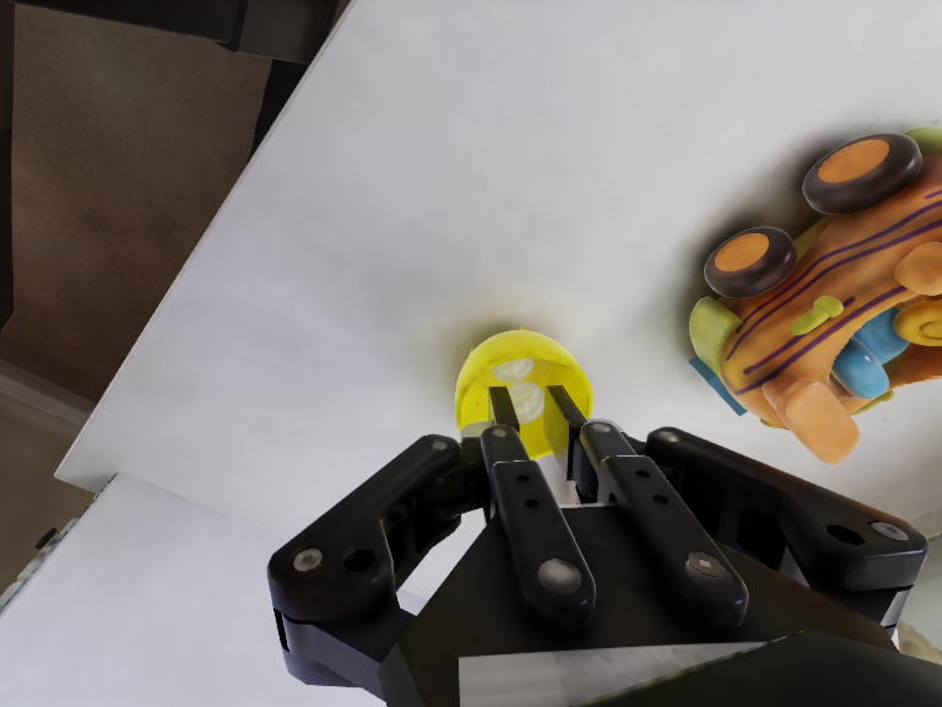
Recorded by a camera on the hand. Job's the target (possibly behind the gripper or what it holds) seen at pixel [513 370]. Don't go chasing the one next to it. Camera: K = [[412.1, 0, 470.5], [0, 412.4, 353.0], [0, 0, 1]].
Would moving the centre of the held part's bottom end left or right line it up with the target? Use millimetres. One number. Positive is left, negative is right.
0.1

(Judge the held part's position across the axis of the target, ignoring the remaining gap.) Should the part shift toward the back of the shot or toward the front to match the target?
Toward the front
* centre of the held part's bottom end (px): (521, 399)
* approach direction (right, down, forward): [-0.07, -0.53, 0.84]
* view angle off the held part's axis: 39 deg
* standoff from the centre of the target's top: 19.5 mm
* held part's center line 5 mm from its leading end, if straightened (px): (523, 406)
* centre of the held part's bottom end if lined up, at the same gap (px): (520, 396)
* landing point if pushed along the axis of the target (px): (514, 373)
